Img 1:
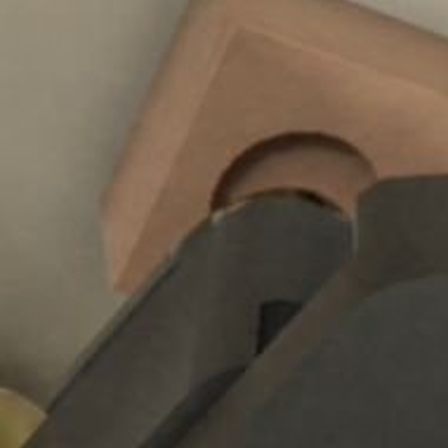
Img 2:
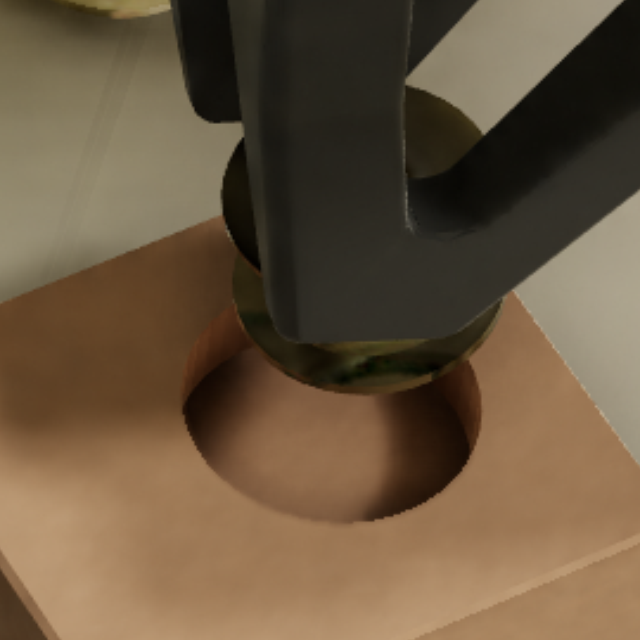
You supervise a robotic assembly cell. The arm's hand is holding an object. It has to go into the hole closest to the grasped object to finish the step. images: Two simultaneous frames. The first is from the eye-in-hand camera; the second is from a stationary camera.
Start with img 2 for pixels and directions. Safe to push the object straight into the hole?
Not yet. Swing the object's tail end 10 degrees right, pivoting on its leading end. Shift the object 1.5 mm left and 4.2 mm towards the camera. Then slide it straight in.
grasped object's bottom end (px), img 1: (273, 253)
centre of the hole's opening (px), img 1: (296, 209)
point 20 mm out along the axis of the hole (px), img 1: (324, 293)
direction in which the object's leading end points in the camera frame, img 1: [-0.28, -0.59, 0.76]
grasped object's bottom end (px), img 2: (370, 284)
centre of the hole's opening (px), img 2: (331, 400)
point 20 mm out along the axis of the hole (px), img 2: (358, 236)
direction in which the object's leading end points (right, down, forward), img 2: [0.08, 0.58, 0.81]
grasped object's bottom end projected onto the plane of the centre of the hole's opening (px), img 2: (358, 359)
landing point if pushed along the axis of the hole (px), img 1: (262, 216)
